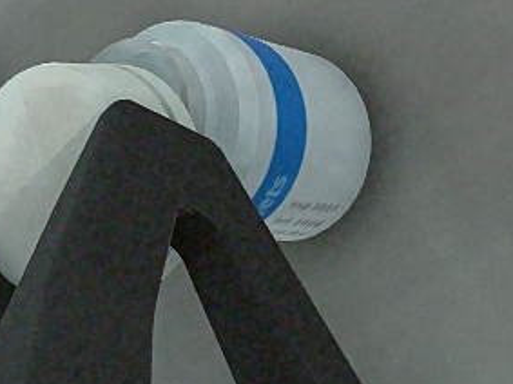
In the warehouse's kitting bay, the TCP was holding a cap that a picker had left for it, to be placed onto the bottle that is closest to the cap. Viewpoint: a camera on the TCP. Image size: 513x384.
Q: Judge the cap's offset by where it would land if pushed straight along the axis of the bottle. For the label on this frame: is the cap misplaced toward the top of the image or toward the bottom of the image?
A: Bottom

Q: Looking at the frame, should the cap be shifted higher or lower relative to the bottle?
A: Higher

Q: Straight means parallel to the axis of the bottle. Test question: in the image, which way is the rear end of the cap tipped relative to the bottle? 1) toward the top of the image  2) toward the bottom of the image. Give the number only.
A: 2

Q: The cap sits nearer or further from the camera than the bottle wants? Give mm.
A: Nearer, 8.2 mm.

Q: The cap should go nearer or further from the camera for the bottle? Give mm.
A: Further, 8.2 mm.

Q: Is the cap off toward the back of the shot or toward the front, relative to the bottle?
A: Toward the front
